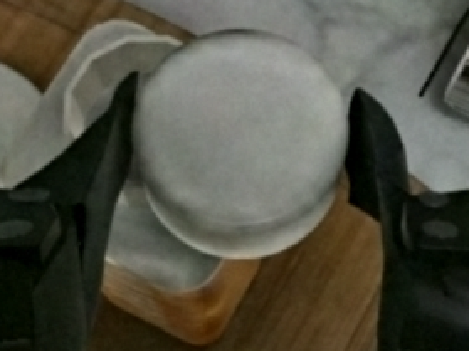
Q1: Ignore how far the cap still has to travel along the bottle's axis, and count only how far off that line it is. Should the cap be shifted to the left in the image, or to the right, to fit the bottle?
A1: It should be shifted to the left.
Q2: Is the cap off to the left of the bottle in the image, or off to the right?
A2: It's off to the right.
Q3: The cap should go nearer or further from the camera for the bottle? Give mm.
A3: Further, 16.0 mm.
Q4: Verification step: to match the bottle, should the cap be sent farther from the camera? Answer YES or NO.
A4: YES
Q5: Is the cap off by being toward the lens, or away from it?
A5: Toward the lens, 16.0 mm.
